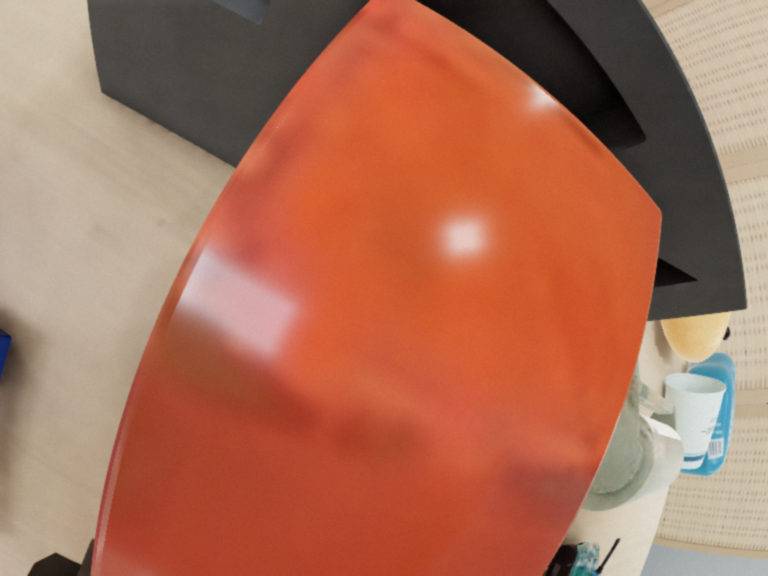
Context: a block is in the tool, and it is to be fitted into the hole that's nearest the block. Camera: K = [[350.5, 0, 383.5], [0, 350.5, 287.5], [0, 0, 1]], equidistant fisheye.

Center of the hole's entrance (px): (496, 95)
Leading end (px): (476, 156)
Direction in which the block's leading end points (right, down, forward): [0.41, -0.89, 0.19]
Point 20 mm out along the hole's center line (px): (473, 187)
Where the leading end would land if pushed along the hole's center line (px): (492, 92)
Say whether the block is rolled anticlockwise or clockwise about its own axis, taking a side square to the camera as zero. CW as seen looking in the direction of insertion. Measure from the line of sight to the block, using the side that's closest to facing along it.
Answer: Clockwise
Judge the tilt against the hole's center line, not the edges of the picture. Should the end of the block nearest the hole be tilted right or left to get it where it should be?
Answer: left
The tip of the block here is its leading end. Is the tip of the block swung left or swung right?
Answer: It's swung right.
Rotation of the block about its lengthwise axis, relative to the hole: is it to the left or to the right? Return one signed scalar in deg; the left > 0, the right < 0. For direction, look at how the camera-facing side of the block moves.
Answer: 11
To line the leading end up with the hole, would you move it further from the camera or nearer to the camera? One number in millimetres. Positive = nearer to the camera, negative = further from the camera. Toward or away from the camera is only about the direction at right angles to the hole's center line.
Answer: 0
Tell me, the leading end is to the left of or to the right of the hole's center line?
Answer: Left
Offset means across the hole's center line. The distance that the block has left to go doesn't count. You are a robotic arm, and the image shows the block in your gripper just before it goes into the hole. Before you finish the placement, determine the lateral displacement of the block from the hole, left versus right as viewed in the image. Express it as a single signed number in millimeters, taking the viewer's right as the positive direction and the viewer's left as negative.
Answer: -1 mm
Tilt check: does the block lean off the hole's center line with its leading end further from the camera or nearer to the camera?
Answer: Nearer
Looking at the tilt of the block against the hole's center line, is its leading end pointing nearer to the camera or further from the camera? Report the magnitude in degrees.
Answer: Nearer, 8 deg
